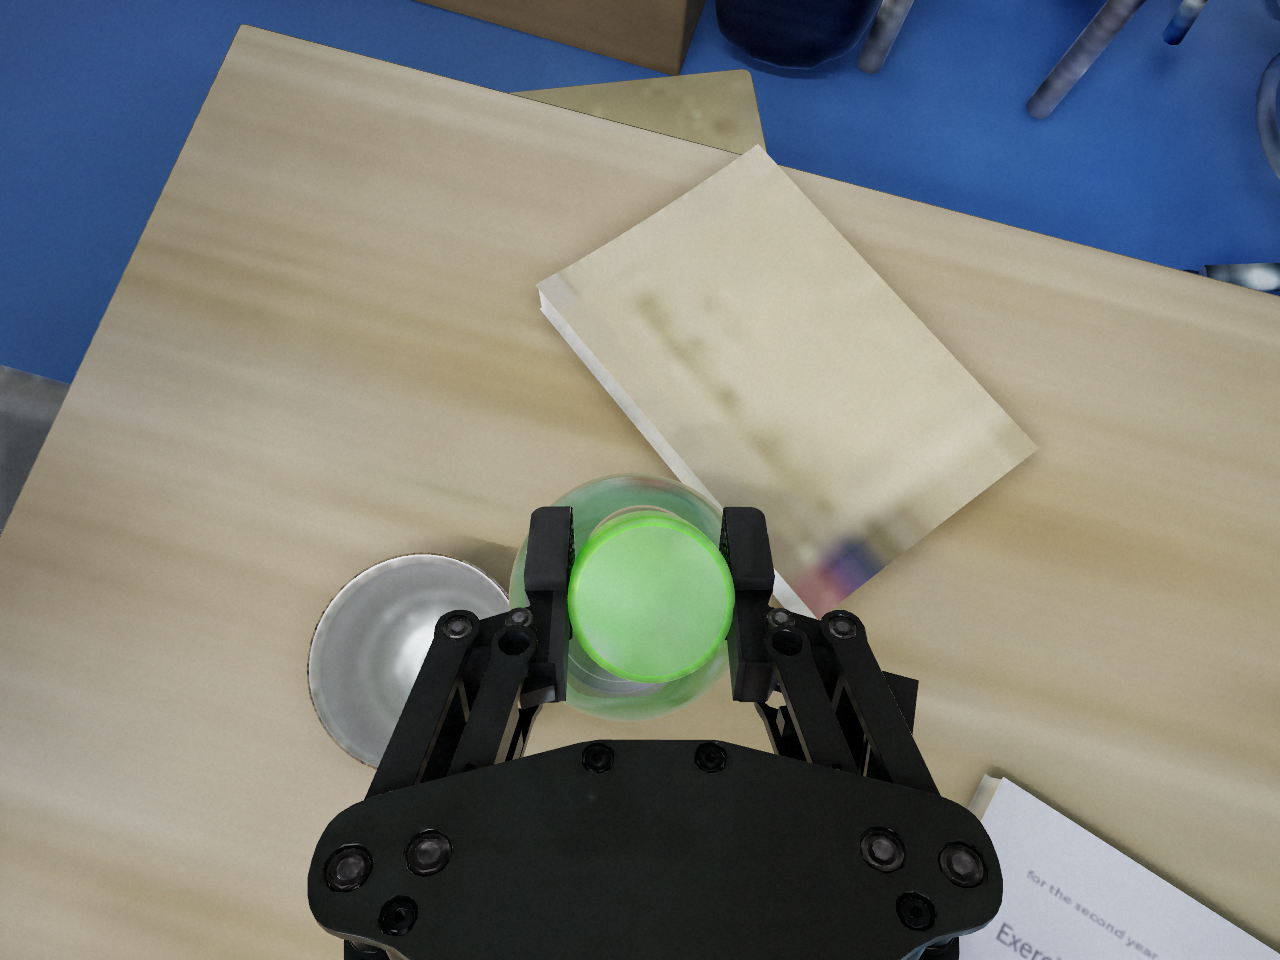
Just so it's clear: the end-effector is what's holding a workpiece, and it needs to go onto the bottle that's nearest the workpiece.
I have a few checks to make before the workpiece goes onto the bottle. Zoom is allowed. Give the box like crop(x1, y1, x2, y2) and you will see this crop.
crop(510, 410, 810, 710)
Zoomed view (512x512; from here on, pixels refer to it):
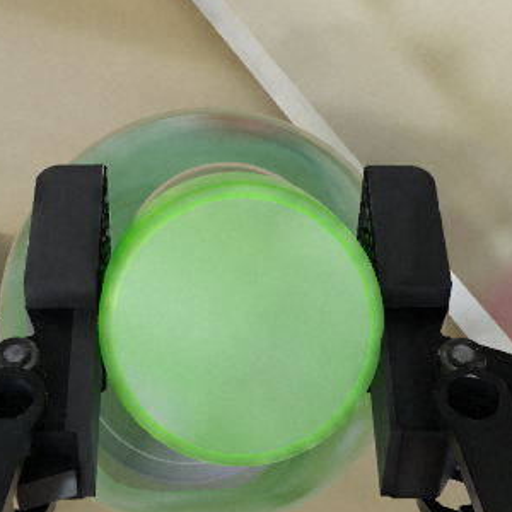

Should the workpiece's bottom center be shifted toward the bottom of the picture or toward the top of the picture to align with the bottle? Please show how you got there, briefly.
Bottom at [234, 303], bottle at [227, 264]
Gap along the axis ≈ 5.7 mm
Pushed straight on, it lands at [232, 309]
Its miss has a component of 45.7 px toward the bottom of the picture
Scale that way ≈ 8.46 px/mm
Offset = 45.7 / 8.46 = 5.4 mm
So: Up

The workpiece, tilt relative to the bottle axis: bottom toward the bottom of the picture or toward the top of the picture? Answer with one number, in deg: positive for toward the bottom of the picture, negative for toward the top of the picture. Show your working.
Bottom at [234, 303]
10 mm back along its center line: [236, 314]
If it were straight, that would be at [238, 291]
The difference has a component of 22.4 px toward the bottom of the picture
At about 9.32 px/mm, that's 22.4 / 9.32 = 2.4 mm
Its tail end leans asin(2.4 / 10) = 14° that way, so its bottom points toward the top of the picture
So: -14
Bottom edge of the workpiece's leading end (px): [234, 436]
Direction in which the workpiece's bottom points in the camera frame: [-0.01, 0.01, 1.00]
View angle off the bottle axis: 9°
